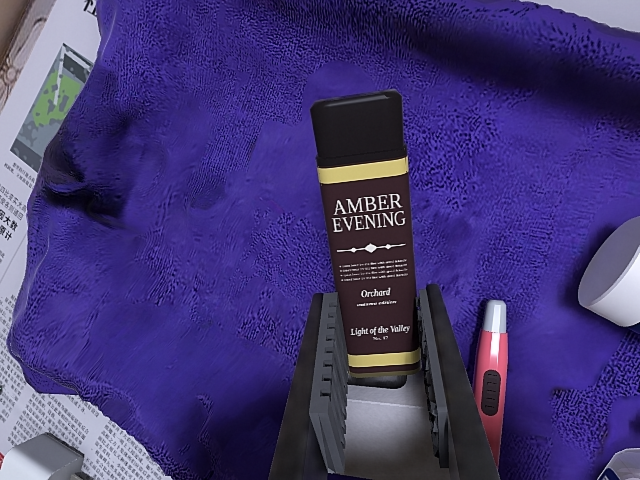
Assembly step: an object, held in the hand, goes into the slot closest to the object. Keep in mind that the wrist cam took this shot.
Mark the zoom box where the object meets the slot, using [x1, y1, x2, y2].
[200, 80, 570, 450]
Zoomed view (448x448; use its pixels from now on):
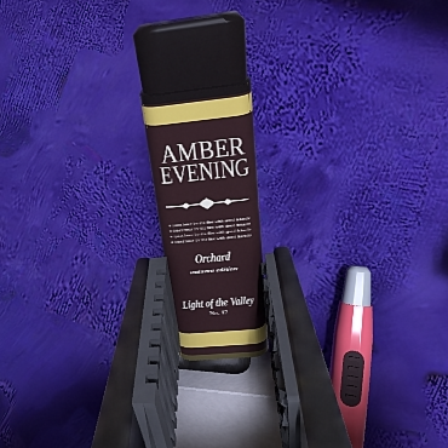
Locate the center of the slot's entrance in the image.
[204, 353]
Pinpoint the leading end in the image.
[222, 346]
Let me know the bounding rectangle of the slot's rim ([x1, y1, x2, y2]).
[158, 335, 250, 374]
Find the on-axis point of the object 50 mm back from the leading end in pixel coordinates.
[203, 167]
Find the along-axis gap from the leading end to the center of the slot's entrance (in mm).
2.1 mm
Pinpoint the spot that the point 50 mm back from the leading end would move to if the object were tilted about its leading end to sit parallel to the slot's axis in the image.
[207, 178]
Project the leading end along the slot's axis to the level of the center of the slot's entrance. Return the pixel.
[223, 352]
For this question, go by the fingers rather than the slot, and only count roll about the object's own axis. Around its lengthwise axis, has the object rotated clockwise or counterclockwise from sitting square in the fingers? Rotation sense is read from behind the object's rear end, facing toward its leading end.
counterclockwise
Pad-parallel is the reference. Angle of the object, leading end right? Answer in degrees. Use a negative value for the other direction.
-1
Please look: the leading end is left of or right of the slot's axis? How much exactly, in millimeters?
right, 4.9 mm
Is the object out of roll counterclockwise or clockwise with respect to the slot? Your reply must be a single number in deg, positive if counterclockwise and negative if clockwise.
10
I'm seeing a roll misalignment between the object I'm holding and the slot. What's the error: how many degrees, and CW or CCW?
10° CCW
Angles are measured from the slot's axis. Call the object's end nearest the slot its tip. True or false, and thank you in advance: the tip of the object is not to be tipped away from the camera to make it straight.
False
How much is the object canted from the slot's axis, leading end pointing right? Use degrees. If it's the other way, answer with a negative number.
1
